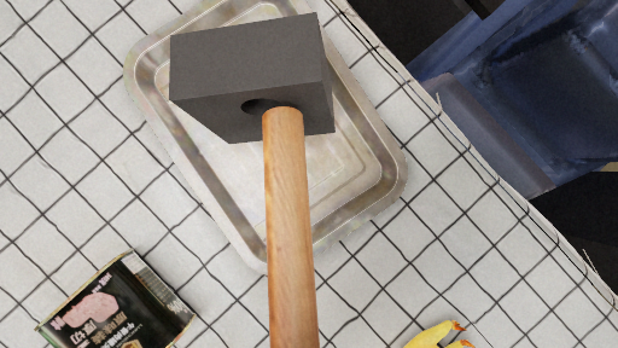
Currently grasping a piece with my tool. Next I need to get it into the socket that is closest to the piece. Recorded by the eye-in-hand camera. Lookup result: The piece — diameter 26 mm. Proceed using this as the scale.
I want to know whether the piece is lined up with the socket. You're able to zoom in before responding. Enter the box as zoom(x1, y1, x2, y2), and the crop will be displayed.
zoom(180, 50, 400, 270)
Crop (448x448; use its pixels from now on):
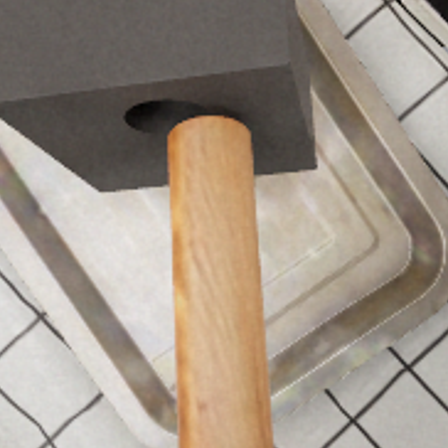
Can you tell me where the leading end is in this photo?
[209, 136]
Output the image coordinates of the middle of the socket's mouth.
[167, 118]
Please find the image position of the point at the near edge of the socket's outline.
[165, 99]
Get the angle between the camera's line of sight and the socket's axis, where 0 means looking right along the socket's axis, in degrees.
67
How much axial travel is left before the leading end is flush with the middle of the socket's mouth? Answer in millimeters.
7 mm
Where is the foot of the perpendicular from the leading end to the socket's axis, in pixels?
[168, 137]
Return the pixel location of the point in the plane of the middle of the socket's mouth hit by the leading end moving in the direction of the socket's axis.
[208, 116]
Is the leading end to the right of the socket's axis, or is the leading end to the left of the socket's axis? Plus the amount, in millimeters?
13 mm right
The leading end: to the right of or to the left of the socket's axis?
Right
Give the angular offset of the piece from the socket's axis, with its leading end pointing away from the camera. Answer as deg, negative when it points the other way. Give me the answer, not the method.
9
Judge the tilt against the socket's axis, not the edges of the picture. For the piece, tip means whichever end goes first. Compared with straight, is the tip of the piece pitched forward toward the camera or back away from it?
The tip is pitched back away from the camera.
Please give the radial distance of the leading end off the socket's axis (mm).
13
